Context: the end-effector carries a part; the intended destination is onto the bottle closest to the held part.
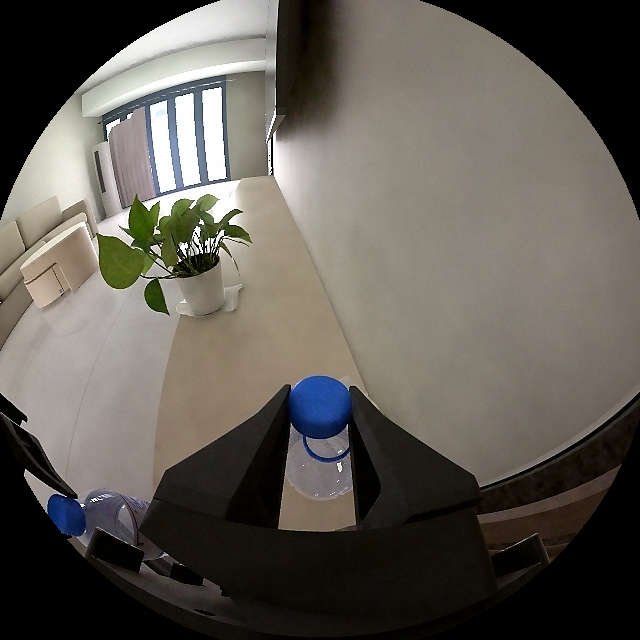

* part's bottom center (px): (319, 413)
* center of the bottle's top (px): (329, 431)
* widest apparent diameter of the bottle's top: 48 px
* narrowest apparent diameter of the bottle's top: 43 px
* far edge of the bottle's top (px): (332, 410)
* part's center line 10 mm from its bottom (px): (320, 401)
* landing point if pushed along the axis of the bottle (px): (318, 423)
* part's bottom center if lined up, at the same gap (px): (331, 420)

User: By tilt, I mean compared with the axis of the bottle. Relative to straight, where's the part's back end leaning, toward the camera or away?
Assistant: It's leaning away from the camera.

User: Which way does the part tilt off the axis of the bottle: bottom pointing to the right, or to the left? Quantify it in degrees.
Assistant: 1 deg right

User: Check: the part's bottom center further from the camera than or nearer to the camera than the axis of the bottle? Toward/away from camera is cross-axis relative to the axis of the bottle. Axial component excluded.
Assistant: further

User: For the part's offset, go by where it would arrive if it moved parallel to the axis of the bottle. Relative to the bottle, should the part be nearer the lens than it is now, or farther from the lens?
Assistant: Nearer
